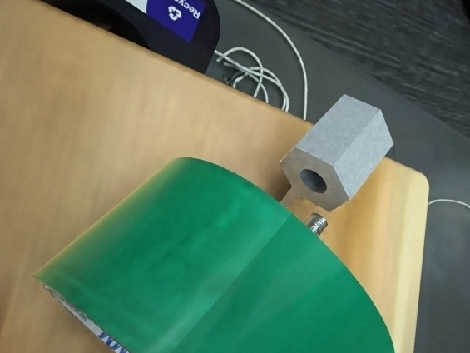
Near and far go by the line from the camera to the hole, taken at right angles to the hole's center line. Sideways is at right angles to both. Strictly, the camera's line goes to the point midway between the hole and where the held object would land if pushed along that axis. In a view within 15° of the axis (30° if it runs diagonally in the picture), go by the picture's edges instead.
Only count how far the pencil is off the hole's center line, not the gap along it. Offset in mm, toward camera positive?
-7 mm
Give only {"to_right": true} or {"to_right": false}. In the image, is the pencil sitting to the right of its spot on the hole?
{"to_right": true}
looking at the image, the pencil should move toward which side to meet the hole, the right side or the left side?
the left side
